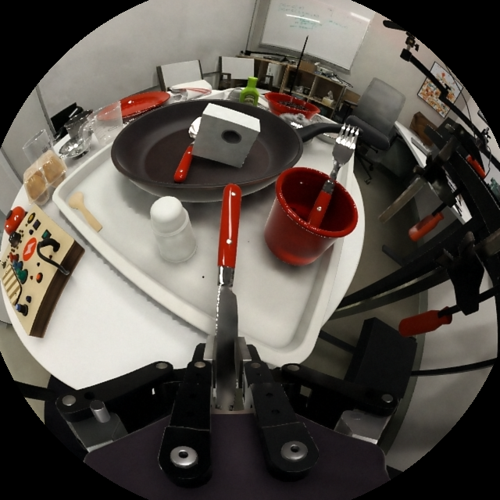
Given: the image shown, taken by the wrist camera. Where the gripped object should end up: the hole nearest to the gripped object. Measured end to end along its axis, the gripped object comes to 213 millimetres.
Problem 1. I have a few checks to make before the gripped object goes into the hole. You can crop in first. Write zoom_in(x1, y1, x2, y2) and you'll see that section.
zoom_in(150, 110, 320, 280)
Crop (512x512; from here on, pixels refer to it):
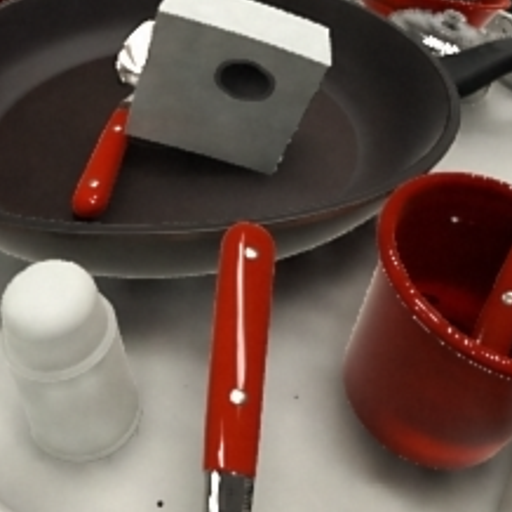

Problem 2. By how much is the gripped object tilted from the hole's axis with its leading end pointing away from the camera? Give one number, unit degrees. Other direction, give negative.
-2.0

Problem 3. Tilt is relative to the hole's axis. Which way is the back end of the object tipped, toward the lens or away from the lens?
Away from the lens
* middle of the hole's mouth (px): [244, 80]
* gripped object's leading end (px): [250, 227]
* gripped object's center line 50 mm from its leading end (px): [238, 352]
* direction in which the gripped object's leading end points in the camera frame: [0.01, -0.90, 0.44]
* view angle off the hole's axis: 27.6°
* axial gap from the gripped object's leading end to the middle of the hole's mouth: 0.1049 m
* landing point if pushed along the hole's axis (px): [266, 83]
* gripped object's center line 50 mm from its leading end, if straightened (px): [239, 348]
